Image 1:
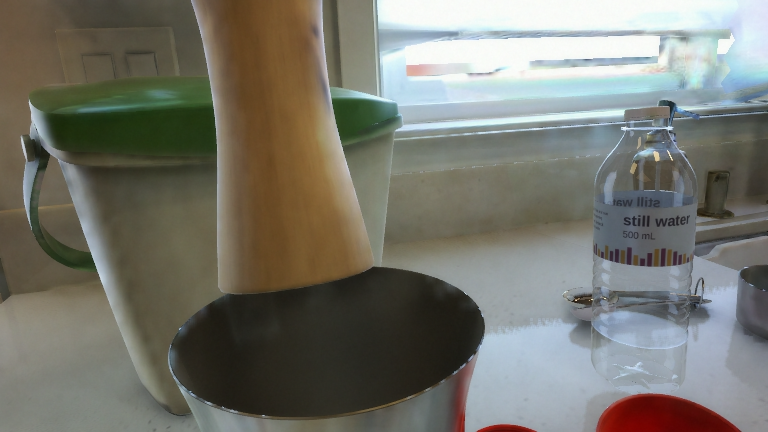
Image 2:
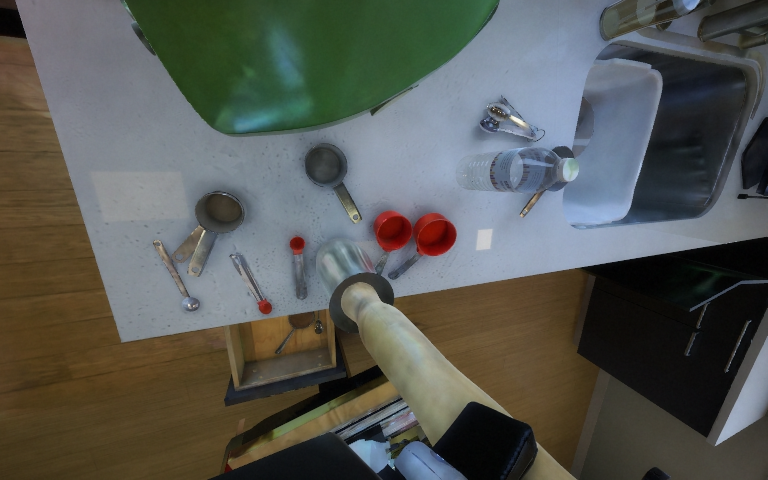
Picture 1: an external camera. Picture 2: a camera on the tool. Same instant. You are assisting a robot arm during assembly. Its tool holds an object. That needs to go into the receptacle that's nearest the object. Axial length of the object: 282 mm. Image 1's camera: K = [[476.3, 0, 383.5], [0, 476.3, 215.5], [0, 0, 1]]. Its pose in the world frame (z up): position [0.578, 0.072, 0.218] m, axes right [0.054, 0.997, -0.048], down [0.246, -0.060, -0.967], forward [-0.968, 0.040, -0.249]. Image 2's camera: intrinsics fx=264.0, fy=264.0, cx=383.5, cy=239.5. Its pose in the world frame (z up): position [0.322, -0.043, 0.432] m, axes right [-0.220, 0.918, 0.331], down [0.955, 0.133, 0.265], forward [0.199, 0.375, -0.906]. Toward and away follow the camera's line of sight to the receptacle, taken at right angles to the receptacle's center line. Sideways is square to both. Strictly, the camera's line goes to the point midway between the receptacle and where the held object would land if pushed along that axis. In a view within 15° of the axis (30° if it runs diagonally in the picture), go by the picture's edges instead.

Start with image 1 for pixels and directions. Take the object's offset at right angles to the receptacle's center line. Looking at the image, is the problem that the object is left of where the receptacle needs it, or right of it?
It's left of it.

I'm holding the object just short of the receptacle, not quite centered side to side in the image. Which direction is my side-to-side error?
Leftward.

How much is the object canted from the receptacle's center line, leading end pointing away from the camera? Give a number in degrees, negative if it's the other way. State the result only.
-14

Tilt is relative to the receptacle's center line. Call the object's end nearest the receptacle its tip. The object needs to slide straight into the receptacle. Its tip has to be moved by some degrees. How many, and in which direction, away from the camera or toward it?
14 degrees, away from the camera.

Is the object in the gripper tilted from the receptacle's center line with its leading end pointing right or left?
right

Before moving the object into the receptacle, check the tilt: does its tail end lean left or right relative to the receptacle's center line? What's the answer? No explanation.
left

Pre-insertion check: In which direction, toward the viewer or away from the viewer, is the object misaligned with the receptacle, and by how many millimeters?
Away from the viewer, 9.4 mm
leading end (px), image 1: [299, 279]
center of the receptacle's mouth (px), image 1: [331, 322]
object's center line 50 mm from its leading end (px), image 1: [272, 100]
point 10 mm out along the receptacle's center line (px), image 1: [328, 287]
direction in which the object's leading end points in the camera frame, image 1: [0.15, 0.99, 0.02]
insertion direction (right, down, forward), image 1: [0.05, 0.97, 0.25]
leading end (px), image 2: [359, 300]
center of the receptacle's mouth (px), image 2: [362, 303]
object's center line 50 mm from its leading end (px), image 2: [369, 313]
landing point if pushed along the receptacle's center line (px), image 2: [357, 296]
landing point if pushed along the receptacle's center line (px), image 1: [302, 310]

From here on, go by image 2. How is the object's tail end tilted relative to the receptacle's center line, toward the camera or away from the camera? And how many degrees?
toward, 14°
